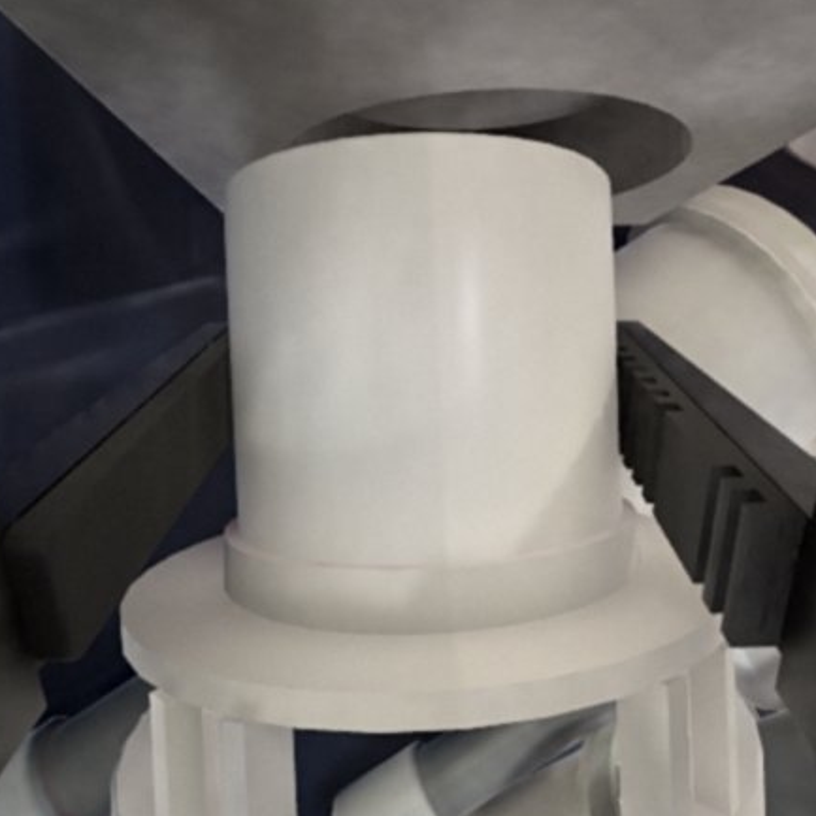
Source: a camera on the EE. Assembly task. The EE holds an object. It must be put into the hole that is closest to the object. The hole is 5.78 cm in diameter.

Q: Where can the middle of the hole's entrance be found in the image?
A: [483, 171]
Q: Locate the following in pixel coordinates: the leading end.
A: [419, 197]
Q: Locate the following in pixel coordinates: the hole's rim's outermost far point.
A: [477, 216]
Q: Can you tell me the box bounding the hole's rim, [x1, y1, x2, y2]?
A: [280, 88, 693, 216]
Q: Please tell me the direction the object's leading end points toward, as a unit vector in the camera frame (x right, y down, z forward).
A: [-0.04, -1.00, -0.02]
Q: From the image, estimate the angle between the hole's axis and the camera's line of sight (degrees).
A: 74°
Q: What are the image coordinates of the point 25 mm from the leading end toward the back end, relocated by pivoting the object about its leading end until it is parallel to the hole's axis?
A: [426, 376]
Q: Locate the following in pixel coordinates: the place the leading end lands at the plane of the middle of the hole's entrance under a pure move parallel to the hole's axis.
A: [418, 165]
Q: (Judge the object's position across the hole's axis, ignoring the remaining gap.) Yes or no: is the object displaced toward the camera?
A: Yes
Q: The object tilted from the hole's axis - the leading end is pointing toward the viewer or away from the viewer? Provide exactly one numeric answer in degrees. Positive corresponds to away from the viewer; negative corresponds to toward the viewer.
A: 0
